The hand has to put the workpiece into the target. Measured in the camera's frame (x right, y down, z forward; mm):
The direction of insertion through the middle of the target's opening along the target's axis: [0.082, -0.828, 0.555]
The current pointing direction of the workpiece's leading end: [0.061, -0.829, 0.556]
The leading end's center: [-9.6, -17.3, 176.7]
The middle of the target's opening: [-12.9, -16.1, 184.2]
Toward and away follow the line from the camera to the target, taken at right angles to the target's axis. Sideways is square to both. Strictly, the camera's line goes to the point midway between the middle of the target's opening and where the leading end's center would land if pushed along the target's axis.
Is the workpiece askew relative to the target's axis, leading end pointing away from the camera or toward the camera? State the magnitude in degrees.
0.2° away
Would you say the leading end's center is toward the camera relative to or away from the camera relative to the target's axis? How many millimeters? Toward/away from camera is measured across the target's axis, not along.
7.3 mm toward
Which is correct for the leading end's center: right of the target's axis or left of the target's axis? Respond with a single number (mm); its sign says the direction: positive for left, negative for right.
-2.5
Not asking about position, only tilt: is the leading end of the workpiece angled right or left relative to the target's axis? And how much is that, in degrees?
1.2° left
